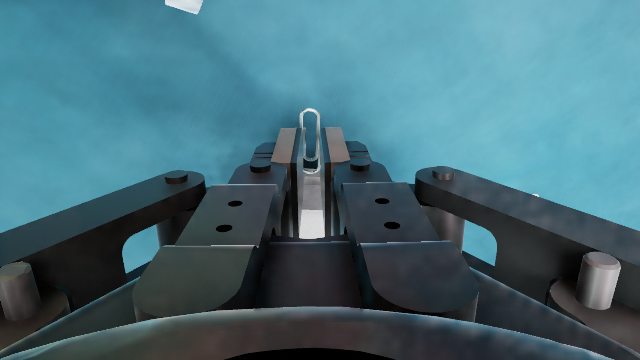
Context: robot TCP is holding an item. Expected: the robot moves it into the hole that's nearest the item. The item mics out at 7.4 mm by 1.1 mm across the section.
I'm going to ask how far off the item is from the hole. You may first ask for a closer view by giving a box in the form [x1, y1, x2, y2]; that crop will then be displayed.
[240, 70, 360, 190]
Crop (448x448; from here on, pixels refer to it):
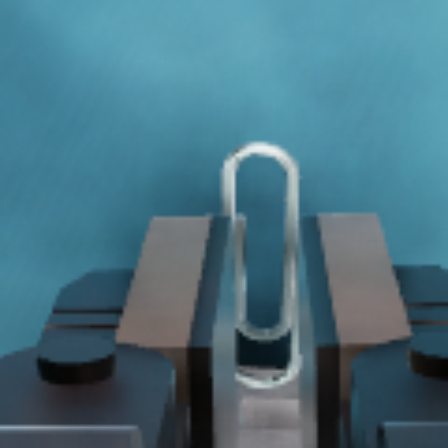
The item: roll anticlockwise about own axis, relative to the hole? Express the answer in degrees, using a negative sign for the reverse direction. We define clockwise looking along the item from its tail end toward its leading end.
-14
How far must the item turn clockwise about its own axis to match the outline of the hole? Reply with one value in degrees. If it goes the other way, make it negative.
-14
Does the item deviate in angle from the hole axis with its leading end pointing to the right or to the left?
right
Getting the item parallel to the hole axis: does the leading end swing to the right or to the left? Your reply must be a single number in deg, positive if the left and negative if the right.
13
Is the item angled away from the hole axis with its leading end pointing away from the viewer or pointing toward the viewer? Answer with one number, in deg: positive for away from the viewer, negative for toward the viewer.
-4
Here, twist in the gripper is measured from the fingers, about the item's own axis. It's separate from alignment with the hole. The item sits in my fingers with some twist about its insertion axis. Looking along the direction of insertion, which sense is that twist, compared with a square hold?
Clockwise
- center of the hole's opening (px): (291, 413)
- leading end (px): (260, 386)
